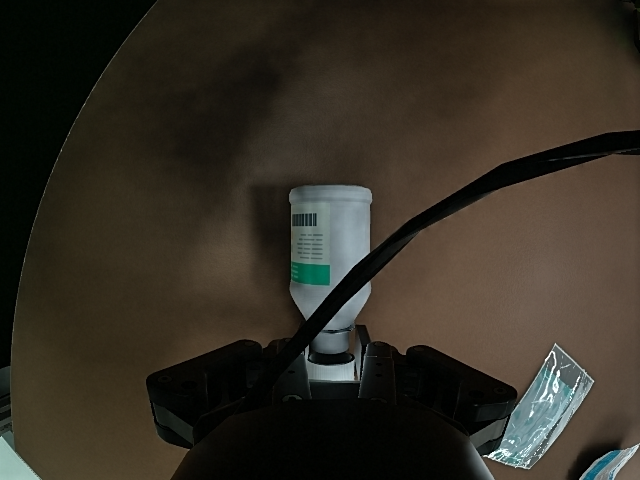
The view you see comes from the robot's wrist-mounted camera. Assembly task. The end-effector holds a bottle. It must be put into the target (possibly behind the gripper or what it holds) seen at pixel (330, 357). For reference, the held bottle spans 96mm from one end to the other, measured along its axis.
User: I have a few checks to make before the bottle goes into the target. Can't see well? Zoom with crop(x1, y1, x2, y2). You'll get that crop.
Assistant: crop(220, 190, 400, 370)
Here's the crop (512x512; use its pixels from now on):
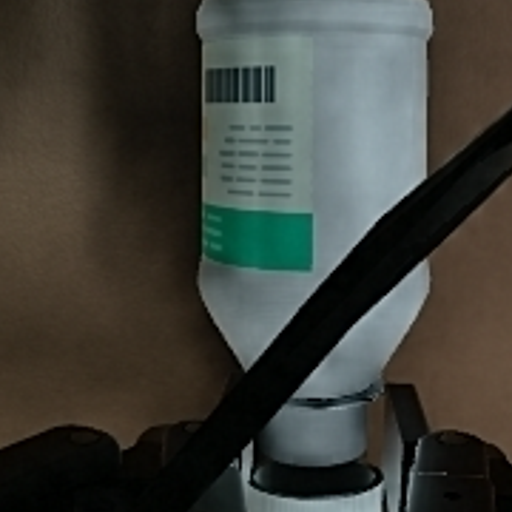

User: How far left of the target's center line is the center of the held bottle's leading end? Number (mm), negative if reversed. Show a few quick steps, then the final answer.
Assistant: Leading end at x=312, y=446, target at x=314, y=475
Gap along the axis ≈ 5.7 mm
Pushed straight in, it lands at x=312, y=471
Its miss has a component of 2.1 px left
Scale that way ≈ 4.6 px/mm
Offset = 2.1 / 4.6 = 0.5 mm
Answer: 0.5

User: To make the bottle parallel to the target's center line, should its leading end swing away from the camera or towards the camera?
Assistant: Towards

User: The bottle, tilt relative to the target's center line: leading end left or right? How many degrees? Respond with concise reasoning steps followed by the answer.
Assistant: Leading end at x=312, y=446
50 mm back along its center line: x=313, y=221
If it were straight, that would be at x=313, y=219
The difference has a component of 0.8 px right
At about 4.78 px/mm, that's 0.8 / 4.78 = 0.2 mm
Its rear end leans asin(0.2 / 50) = 0° that way
Answer: 0°
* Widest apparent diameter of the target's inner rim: 120 px
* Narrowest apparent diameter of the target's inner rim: 39 px
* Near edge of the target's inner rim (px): x=314, y=496
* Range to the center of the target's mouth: 19.0 cm
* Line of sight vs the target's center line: 70°
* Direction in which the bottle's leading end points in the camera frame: [0.00, 1.00, 0.04]
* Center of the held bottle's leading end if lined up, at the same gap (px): x=314, y=451
